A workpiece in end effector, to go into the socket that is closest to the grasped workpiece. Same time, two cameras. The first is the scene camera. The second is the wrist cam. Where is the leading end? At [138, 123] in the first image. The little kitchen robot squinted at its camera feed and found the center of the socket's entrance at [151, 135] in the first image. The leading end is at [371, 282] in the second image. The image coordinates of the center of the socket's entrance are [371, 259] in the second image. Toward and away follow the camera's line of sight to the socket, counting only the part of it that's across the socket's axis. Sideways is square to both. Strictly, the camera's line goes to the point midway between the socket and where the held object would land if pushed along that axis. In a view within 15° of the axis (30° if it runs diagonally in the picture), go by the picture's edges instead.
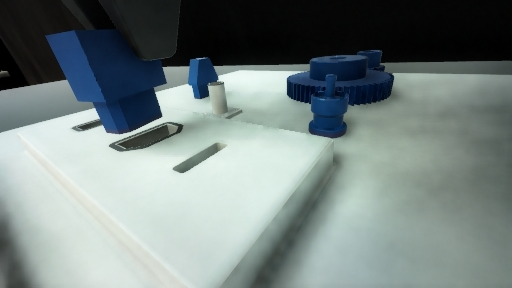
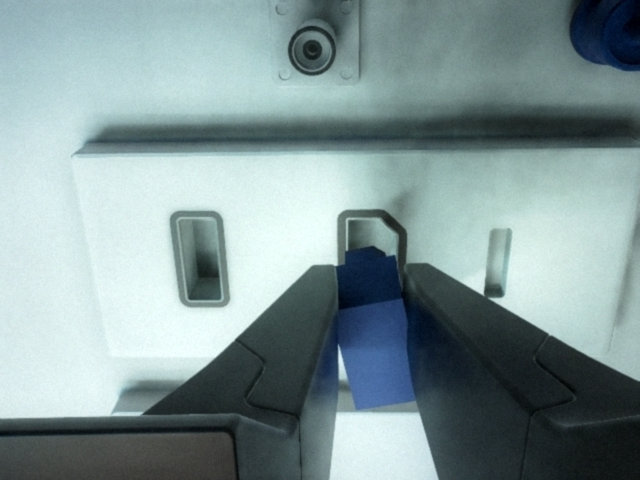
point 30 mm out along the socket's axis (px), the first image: [119, 37]

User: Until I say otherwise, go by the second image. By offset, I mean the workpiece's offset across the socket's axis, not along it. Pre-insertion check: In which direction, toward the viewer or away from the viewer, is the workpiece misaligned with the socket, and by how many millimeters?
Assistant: Away from the viewer, 2.6 mm

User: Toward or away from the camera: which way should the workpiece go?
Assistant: Toward the camera
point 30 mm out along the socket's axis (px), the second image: [380, 336]
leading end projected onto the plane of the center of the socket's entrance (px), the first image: [144, 138]
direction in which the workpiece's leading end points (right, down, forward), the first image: [0.10, 0.88, 0.46]
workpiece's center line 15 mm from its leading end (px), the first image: [120, 75]
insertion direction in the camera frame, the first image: [0.08, 0.89, 0.45]

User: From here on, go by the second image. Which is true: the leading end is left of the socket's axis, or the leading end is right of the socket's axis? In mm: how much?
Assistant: 0.5 mm left

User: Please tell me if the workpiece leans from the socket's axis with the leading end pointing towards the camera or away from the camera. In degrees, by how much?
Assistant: 1° towards
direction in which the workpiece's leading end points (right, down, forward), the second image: [0.04, -0.42, 0.91]
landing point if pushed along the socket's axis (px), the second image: [370, 270]
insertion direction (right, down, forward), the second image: [0.03, -0.41, 0.91]
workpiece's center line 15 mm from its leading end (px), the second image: [375, 321]
